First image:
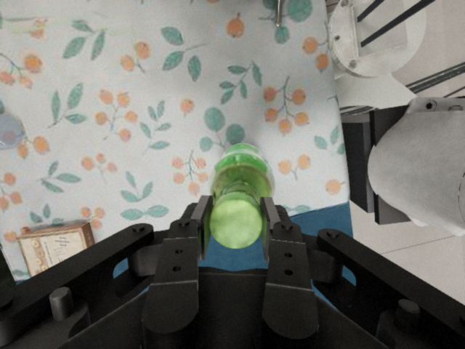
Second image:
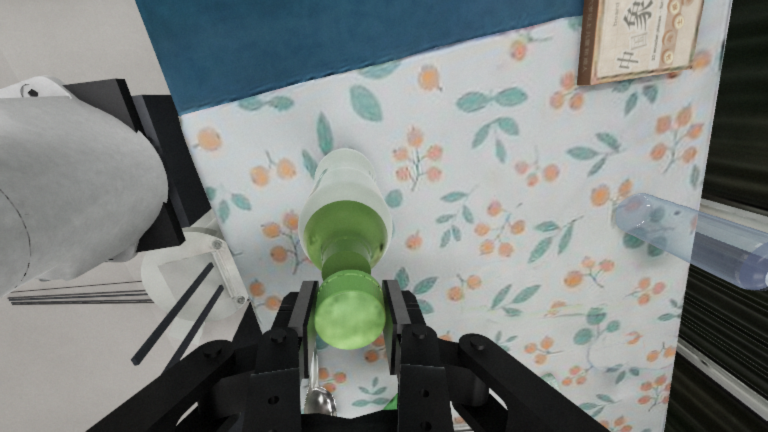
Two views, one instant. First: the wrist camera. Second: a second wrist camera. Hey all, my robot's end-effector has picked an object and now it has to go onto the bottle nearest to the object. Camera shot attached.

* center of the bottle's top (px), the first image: (239, 207)
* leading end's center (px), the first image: (236, 214)
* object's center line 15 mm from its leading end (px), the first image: (235, 223)
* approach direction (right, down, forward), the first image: [0.05, -0.20, 0.98]
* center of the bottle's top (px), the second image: (346, 273)
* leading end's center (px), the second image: (350, 298)
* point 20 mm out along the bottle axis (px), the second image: (346, 295)
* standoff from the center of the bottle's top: 19 mm
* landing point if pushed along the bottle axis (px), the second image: (349, 276)
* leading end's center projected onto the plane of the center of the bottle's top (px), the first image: (237, 204)
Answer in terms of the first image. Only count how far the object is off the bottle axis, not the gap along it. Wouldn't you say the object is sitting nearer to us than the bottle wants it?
Yes
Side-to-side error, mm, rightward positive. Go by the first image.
-2 mm
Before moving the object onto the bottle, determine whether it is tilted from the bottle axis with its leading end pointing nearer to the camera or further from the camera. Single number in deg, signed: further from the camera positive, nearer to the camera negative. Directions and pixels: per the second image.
0
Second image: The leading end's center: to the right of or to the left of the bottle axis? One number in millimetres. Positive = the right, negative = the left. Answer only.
2
